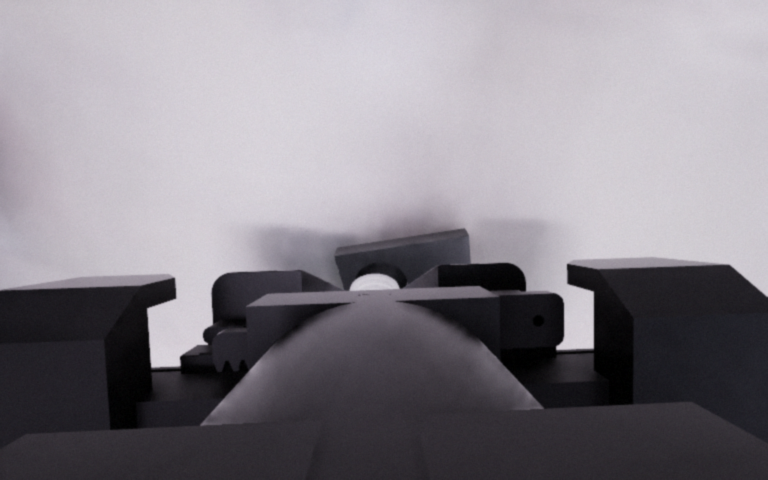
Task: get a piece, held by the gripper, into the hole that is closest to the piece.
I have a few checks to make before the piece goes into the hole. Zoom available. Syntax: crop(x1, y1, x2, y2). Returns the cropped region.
crop(310, 230, 440, 360)
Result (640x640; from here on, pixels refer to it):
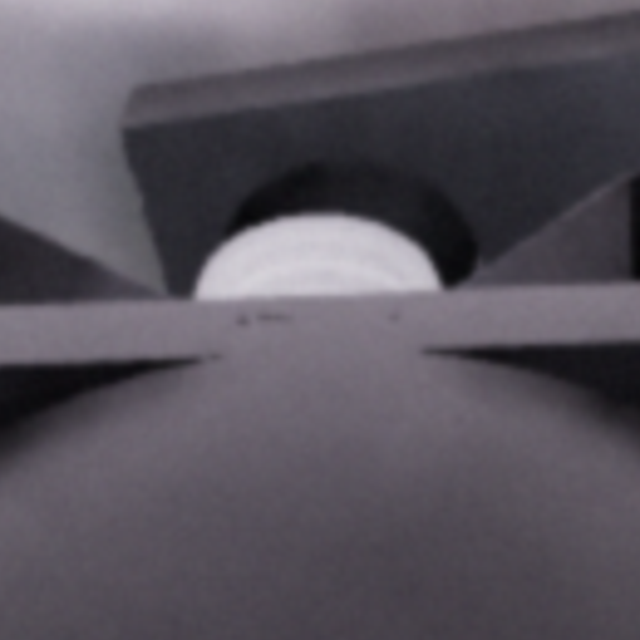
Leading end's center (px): (318, 296)
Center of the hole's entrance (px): (350, 273)
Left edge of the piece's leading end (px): (195, 292)
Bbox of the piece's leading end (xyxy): [196, 211, 440, 371]
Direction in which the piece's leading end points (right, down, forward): [-0.04, -0.63, 0.77]
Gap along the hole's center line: 0.47 cm
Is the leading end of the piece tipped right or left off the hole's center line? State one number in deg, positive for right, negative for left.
-6
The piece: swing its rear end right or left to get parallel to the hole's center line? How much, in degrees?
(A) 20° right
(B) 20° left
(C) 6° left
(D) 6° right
C
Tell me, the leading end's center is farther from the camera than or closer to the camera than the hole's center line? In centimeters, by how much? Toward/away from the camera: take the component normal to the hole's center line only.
Farther, 0.05 cm
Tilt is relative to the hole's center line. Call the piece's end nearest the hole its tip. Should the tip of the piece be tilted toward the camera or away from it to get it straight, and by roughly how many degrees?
Away from the camera, 14°
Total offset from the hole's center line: 0.36 cm
